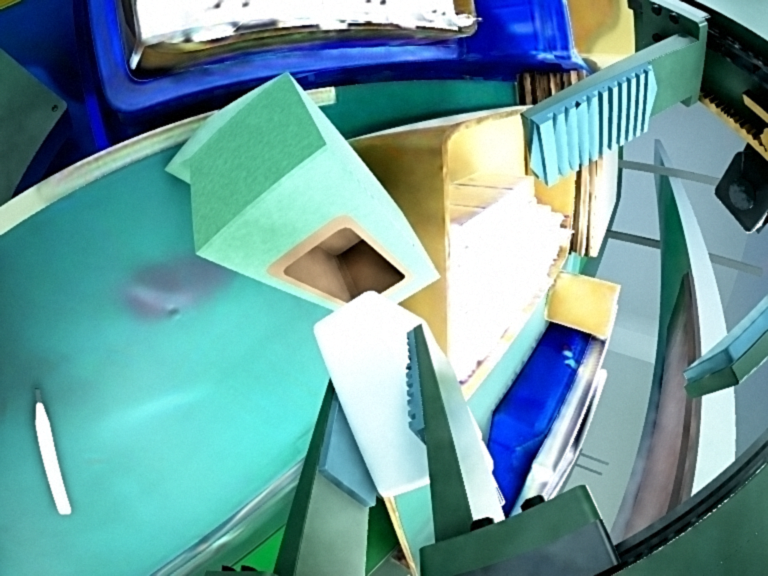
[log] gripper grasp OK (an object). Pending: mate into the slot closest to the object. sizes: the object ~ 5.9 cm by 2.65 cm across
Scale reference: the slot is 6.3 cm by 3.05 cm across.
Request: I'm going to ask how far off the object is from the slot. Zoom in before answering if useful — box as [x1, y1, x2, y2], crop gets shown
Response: [210, 180, 510, 480]
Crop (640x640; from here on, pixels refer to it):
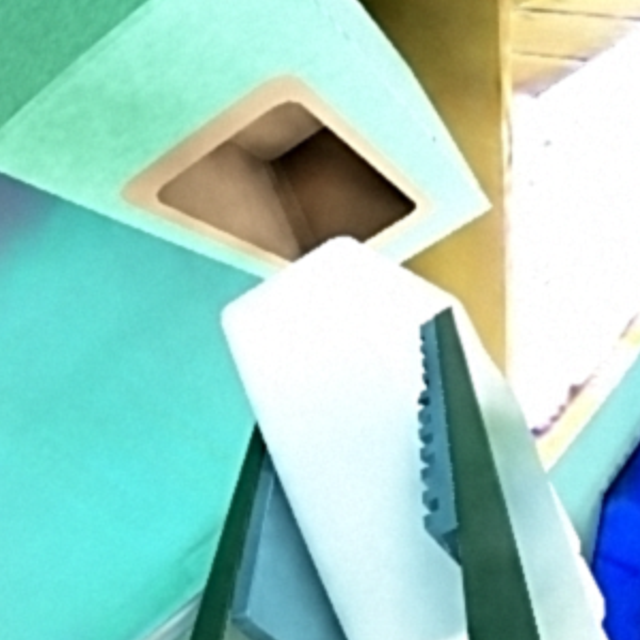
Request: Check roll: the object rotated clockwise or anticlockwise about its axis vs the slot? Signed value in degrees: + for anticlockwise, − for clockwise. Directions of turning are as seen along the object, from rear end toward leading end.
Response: 1
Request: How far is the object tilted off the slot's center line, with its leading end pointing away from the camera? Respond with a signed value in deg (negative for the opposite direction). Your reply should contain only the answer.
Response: 1
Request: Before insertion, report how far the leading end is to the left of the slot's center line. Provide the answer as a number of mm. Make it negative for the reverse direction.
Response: -0.6
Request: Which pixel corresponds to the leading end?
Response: (352, 300)
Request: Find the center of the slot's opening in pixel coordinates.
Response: (305, 202)
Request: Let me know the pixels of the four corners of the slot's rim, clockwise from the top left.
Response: (147, 196), (290, 94), (421, 207), (315, 273)
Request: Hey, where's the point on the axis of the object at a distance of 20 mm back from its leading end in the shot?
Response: (395, 393)
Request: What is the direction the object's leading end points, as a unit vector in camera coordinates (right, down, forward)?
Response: [-0.39, -0.82, 0.42]
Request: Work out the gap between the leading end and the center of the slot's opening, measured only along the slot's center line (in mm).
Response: 21.9 mm
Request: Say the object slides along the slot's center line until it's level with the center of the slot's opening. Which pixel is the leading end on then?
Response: (310, 207)
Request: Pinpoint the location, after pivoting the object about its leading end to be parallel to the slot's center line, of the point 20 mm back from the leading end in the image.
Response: (396, 393)
